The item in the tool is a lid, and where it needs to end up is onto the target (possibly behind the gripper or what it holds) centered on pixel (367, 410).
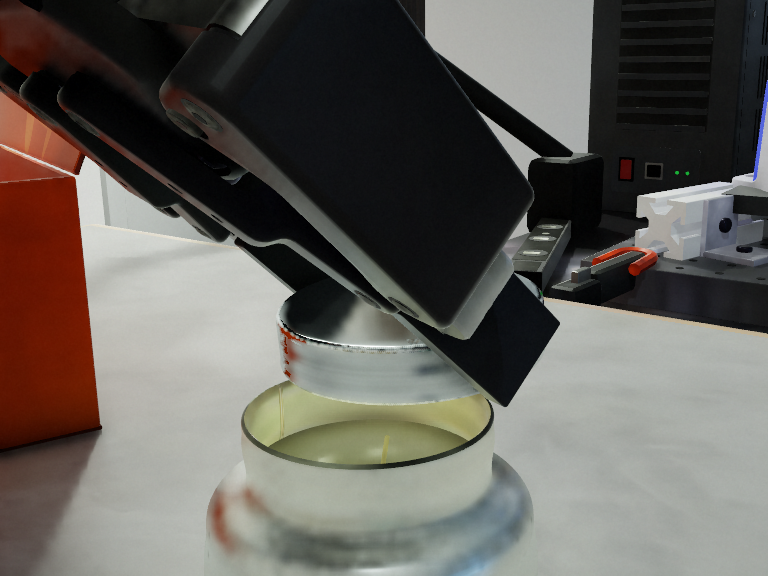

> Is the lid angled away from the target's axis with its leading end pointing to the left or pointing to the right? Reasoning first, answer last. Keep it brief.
Leading end at (412, 349)
10 mm back along its center line: (409, 310)
If it were straight, that would be at (411, 309)
The difference has a component of 2.7 px to the left
At about 4.18 px/mm, that's 2.7 / 4.18 = 0.6 mm
Its tail end leans asin(0.6 / 10) = 3° that way, so its leading end points to the right
=> right
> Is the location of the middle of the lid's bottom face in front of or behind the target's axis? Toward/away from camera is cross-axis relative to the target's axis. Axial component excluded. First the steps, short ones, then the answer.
Leading end at (412, 349), target at (367, 410)
Gap along the axis ≈ 11.3 mm
Pushed straight on, it lands at (412, 392)
Its miss has a component of 16.8 px away from the viewer
Scale that way ≈ 1.6 px/mm
Offset = 16.8 / 1.6 = 10.5 mm
=> behind
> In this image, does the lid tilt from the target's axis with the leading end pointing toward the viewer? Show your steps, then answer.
Leading end at (412, 349)
10 mm back along its center line: (409, 310)
If it were straight, that would be at (411, 309)
The difference has a component of 0.5 px toward the viewer
At about 1.19 px/mm, that's 0.5 / 1.19 = 0.4 mm
Its tail end leans asin(0.4 / 10) = 2° that way, so its leading end points away from the viewer
=> no
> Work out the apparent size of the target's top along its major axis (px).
252 px
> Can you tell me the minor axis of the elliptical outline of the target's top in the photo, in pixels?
100 px
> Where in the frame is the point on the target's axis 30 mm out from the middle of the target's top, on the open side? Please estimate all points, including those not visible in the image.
(364, 286)
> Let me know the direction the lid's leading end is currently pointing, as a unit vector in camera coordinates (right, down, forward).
[0.08, 0.95, 0.30]
